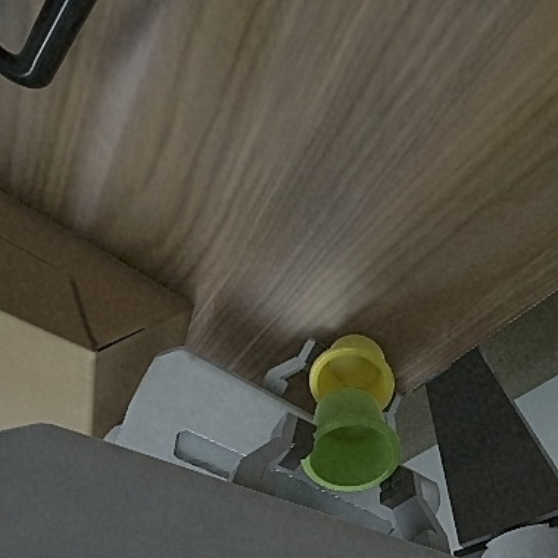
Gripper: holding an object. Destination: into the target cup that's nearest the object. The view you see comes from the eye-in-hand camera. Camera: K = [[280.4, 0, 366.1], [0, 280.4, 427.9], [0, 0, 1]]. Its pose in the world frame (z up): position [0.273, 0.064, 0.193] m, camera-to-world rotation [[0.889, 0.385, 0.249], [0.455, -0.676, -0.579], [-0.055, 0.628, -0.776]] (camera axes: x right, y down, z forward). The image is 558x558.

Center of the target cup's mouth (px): [351, 387]
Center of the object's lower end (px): [348, 415]
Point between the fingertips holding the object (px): [351, 450]
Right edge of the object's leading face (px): [380, 418]
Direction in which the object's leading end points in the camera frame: [-0.10, -0.61, 0.78]
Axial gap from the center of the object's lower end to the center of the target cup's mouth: 21.2 mm
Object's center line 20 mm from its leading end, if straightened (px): [344, 437]
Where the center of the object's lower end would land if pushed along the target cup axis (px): [351, 396]

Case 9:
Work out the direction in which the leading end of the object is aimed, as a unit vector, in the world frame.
[-0.13, -0.08, -0.99]

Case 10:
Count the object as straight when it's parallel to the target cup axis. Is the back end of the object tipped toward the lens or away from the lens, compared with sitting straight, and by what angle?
Toward the lens, 3°

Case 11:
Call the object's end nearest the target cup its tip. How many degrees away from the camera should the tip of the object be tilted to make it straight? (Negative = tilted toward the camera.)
-3°

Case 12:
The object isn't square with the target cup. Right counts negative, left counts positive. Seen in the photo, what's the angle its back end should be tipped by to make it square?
9°

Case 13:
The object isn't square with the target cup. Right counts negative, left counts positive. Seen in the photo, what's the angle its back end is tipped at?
-9°

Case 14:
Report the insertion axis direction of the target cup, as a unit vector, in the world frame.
[0.00, 0.00, -1.00]

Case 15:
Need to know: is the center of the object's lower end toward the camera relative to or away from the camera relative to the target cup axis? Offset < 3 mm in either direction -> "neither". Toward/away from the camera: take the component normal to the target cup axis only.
Away
